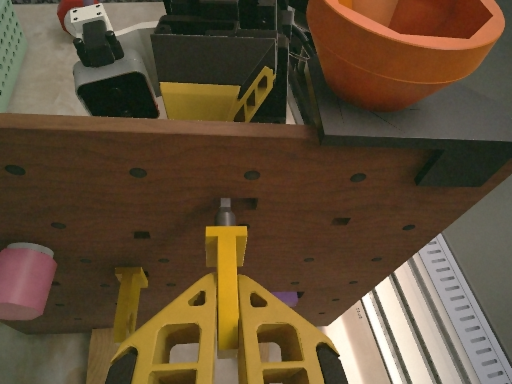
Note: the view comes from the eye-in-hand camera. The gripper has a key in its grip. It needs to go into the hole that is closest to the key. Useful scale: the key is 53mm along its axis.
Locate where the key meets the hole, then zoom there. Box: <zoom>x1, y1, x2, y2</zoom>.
<zoom>120, 150, 350, 380</zoom>
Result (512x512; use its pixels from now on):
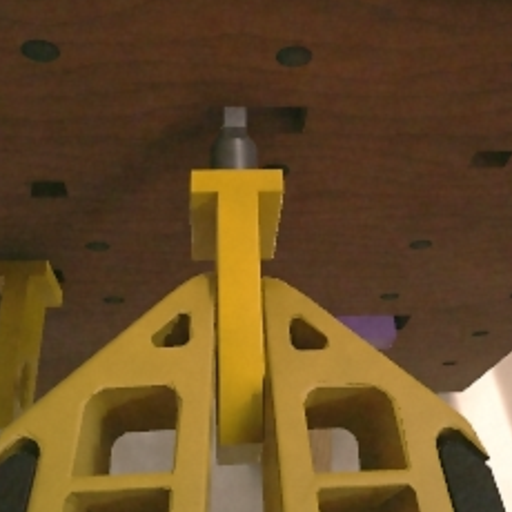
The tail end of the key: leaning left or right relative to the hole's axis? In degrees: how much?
right, 1 deg
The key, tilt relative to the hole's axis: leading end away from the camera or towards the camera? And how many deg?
away, 4 deg
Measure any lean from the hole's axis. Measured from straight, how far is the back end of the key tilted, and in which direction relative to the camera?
4°, toward the camera
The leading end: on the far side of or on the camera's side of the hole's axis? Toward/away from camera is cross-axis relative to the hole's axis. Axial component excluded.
camera's side
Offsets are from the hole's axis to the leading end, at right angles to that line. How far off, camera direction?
3 mm too close to the camera.
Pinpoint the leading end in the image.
[232, 132]
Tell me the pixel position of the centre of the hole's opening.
[256, 119]
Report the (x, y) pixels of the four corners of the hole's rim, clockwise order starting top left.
[207, 106], [307, 107], [302, 132], [207, 131]
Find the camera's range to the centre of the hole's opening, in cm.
14.4 cm
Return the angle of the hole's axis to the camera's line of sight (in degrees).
59 deg
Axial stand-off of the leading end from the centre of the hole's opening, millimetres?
5 mm
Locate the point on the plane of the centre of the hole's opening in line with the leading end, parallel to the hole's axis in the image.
[232, 110]
